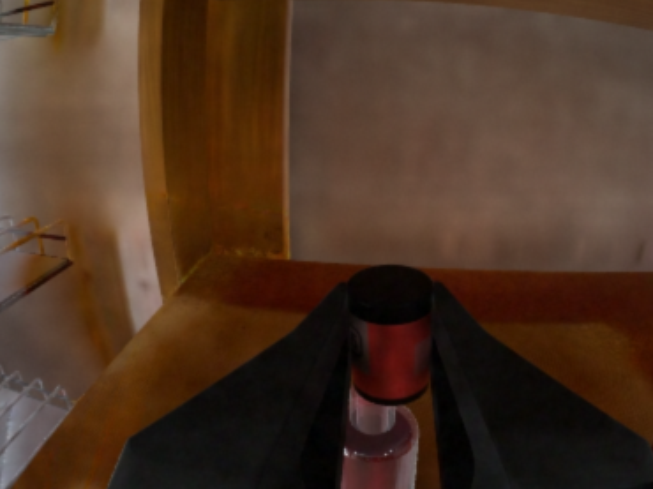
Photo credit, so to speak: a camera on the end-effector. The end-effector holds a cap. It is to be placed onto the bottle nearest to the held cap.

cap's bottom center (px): (391, 380)
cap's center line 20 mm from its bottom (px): (390, 322)
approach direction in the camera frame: [-0.06, 0.96, 0.28]
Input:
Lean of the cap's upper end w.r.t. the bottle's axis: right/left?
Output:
left
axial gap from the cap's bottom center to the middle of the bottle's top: 2.1 mm
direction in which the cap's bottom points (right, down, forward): [0.00, 0.95, 0.30]
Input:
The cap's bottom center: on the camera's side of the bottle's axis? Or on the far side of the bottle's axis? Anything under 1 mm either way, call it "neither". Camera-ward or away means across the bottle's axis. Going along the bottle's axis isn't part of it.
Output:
far side
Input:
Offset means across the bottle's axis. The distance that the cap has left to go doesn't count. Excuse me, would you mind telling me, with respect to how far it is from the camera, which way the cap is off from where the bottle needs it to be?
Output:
Too far from the camera
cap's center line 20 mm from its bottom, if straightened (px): (394, 321)
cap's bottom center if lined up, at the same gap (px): (373, 385)
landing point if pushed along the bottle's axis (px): (390, 385)
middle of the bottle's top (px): (373, 391)
